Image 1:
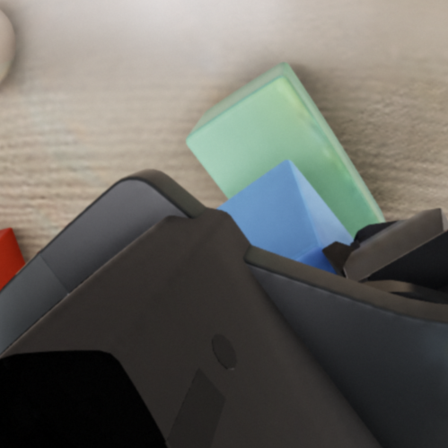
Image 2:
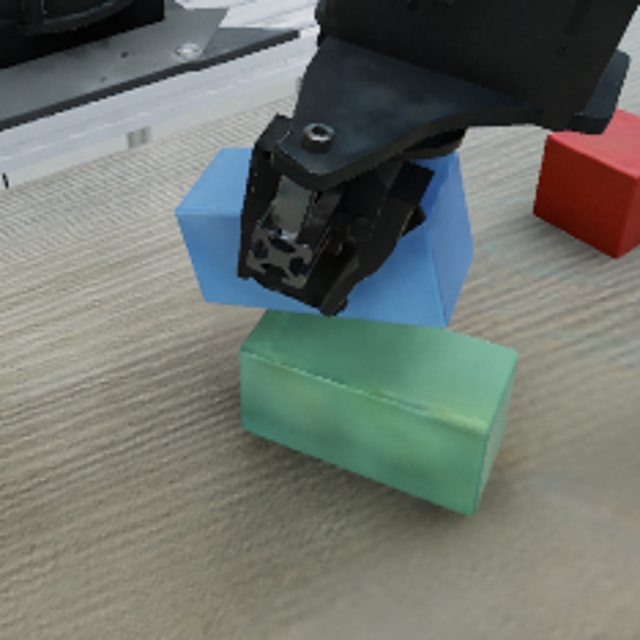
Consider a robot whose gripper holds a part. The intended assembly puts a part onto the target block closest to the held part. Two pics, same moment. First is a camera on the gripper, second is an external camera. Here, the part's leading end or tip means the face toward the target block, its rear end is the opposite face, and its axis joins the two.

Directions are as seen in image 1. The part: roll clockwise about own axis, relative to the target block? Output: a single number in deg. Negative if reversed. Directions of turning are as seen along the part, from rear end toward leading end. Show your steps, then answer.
Across its leading end, its midline runs from (262, 303) to (362, 243)
Matched to the target block, that would run from (261, 303) to (362, 244)
So it's rolled about 1° anticlockwise
=> -1

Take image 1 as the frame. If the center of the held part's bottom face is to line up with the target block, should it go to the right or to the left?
left

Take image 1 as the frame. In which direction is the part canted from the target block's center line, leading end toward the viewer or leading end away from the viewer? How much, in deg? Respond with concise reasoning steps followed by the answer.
If it were straight, the part would be seen about 32° from end-on
It's seen about 42° from end-on
Its rear end leans 42 - 32 = 10° away from the viewer, so its leading end points toward the viewer
=> 10 degrees toward

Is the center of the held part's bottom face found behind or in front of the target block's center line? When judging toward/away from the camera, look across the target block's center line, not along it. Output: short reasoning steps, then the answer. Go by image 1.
Image 1: leading end at (310, 274), target block at (298, 202)
Image 2: leading end at (335, 279), target block at (375, 348)
Let g be the gap along the axis, d the offset away from image 1's camera, and s the offset to the right in image 1
s ≈ 1.9 mm
In image 1 it looks 17.1 mm out along the axis: 0.4 g + 0.92 d - 0.02 s = 17.1
In image 2 it looks 15.2 mm out along the axis: 0.72 g + 0.48 d - 0.49 s = 15.2
Solving: g = 14.1 mm, d = 12.5 mm
=> behind

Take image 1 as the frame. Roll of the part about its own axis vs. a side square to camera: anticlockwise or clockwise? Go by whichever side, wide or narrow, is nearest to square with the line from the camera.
anticlockwise

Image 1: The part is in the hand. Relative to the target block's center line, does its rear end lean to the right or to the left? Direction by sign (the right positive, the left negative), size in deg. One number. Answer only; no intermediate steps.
+9
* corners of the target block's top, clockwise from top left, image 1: (180, 140), (285, 71), (401, 260), (308, 307)
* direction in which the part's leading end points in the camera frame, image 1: [-0.20, -0.70, 0.69]
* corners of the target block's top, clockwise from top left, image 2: (284, 278), (522, 348), (488, 435), (236, 348)
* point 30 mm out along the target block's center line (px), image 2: (382, 250)
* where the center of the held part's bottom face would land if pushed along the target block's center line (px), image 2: (333, 322)
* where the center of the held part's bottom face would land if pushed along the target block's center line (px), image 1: (308, 245)

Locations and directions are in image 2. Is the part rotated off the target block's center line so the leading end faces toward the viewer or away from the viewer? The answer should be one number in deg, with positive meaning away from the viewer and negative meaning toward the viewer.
0
